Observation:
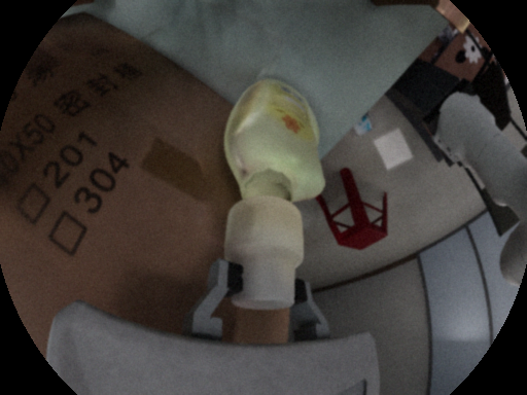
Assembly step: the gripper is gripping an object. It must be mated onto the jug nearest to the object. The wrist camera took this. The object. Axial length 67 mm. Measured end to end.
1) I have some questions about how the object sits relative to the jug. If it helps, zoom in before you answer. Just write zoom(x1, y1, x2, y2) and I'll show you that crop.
zoom(100, 80, 370, 350)
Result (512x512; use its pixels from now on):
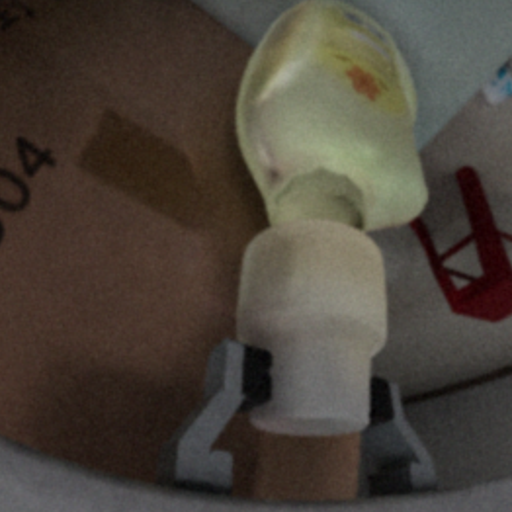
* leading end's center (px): (313, 264)
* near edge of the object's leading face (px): (317, 216)
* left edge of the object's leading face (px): (244, 260)
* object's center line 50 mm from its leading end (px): (310, 380)
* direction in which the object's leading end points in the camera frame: [0.02, -0.73, 0.68]
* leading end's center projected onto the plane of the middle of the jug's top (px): (319, 198)
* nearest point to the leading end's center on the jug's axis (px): (311, 286)
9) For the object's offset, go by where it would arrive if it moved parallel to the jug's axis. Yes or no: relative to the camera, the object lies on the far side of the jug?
No
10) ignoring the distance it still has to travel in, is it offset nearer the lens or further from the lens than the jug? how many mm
nearer the lens, 19 mm
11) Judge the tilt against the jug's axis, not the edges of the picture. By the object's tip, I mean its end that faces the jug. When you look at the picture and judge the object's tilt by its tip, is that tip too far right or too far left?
The tip is too far left.
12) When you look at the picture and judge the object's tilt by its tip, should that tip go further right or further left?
The tip should go further right.
